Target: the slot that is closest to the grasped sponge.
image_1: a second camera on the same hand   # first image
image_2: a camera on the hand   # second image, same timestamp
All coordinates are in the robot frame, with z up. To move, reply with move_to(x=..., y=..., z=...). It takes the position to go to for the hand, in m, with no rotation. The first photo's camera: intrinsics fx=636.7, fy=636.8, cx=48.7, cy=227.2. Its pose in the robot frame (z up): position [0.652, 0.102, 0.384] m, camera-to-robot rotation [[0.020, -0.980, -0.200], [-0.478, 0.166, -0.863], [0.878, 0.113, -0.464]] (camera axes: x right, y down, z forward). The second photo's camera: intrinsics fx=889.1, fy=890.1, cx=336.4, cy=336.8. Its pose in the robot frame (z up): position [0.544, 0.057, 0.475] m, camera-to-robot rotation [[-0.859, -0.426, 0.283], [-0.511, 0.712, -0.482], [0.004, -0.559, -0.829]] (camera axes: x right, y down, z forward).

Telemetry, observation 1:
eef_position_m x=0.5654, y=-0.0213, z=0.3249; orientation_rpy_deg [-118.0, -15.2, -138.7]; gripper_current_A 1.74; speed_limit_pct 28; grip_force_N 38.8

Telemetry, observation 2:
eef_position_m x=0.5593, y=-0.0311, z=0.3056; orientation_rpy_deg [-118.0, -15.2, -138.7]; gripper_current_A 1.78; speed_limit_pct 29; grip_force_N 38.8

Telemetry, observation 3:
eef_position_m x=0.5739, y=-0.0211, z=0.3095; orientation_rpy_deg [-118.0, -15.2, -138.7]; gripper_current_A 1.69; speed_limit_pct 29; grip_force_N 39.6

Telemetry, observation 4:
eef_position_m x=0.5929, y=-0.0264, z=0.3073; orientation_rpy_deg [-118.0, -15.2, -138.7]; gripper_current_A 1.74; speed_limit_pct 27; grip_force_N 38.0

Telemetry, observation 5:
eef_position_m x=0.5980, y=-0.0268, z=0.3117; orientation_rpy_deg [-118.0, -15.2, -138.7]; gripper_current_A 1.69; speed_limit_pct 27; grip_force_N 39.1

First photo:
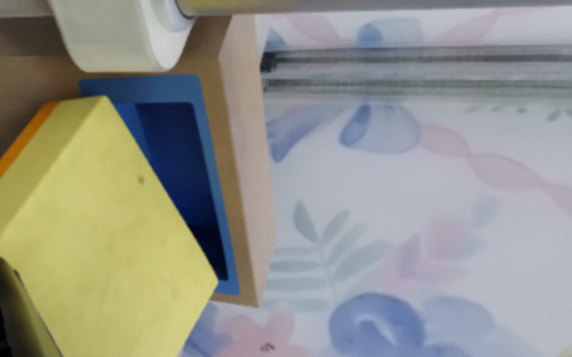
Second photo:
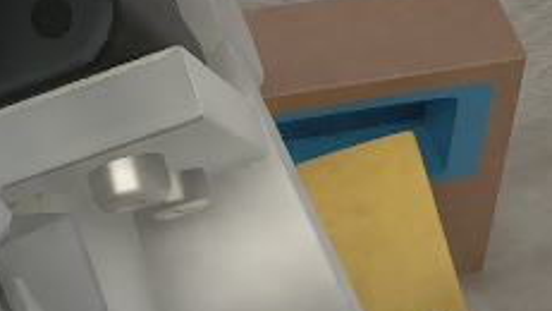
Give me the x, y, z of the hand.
x=0.5980, y=-0.0268, z=0.3117
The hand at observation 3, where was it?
x=0.5739, y=-0.0211, z=0.3095
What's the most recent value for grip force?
39.1 N
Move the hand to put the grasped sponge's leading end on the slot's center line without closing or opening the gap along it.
move_to(x=0.5923, y=-0.0322, z=0.3170)
